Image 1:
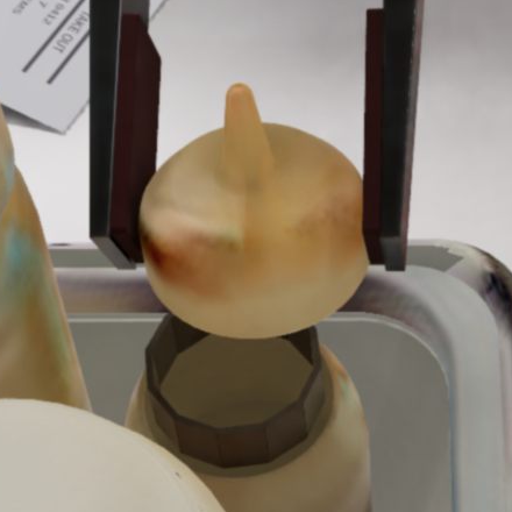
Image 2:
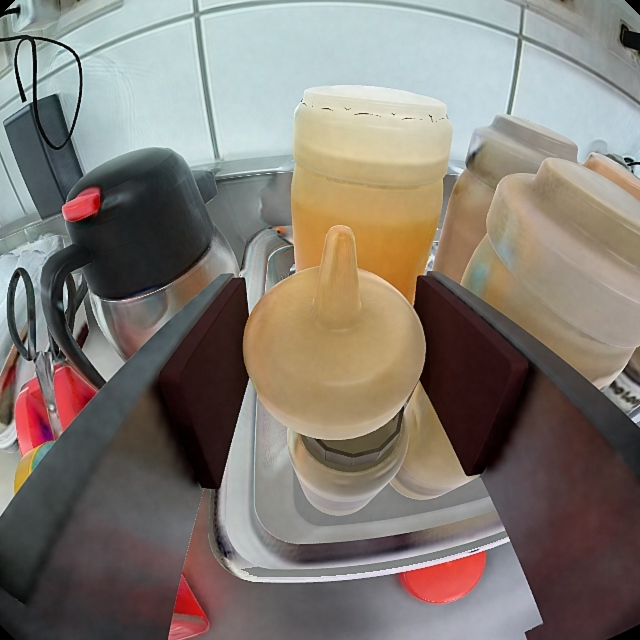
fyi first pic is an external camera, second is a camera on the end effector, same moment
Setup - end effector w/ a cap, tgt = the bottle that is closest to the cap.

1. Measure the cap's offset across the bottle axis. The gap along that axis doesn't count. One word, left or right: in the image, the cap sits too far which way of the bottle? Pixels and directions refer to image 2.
left
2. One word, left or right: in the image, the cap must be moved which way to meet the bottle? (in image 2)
right
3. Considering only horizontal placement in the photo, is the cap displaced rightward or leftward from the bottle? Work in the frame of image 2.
It's displaced leftward.
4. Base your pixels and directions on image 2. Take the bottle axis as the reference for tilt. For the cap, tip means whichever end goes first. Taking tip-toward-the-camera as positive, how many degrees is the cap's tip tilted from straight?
-4 degrees
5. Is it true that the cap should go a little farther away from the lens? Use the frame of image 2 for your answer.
Yes
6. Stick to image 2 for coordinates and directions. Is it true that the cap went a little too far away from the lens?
No
